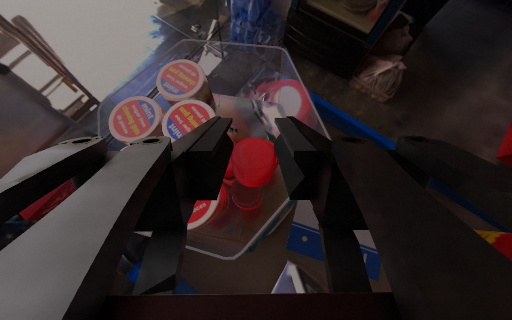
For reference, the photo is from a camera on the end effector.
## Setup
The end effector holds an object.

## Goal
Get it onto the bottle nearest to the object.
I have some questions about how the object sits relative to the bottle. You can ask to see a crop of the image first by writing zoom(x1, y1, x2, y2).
zoom(190, 130, 300, 240)
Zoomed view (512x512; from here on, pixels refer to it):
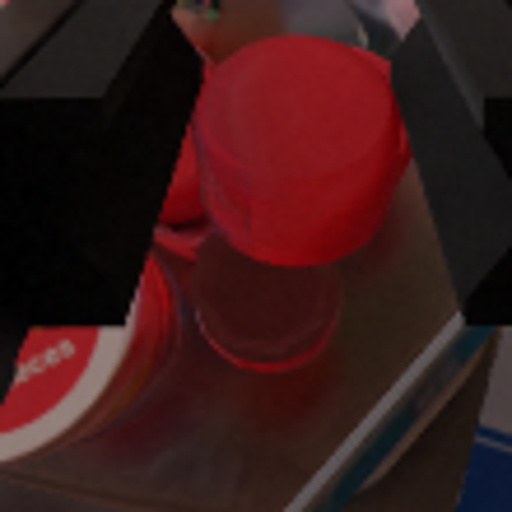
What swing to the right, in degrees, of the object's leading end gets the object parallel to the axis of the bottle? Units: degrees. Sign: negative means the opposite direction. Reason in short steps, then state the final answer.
Leading end at [297, 184]
20 mm back along its center line: [296, 98]
If it were straight, that would be at [294, 150]
The difference has a component of 2.1 px to the right
At about 7.62 px/mm, that's 2.1 / 7.62 = 0.3 mm
Its back end leans asin(0.3 / 20) = 1° that way, so its leading end points to the left
So: 1
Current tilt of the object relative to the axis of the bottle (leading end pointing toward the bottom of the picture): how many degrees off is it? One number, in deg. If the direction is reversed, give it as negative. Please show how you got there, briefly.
Leading end at [297, 184]
20 mm back along its center line: [296, 98]
If it were straight, that would be at [294, 150]
The difference has a component of 55.8 px toward the top of the picture
At about 7.31 px/mm, that's 55.8 / 7.31 = 7.6 mm
Its back end leans asin(7.6 / 20) = 22° that way, so its leading end points toward the bottom of the picture
So: 22
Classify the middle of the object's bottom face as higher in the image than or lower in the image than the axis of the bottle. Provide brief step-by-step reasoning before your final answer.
Leading end at [297, 184], bottle at [260, 279]
Gap along the axis ≈ 13.3 mm
Pushed straight on, it lands at [298, 201]
Its miss has a component of 78.2 px toward the top of the picture
Scale that way ≈ 6.02 px/mm
Offset = 78.2 / 6.02 = 13.0 mm
So: higher
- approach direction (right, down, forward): [0.01, 0.27, 0.96]
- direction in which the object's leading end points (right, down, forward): [-0.01, 0.61, 0.79]
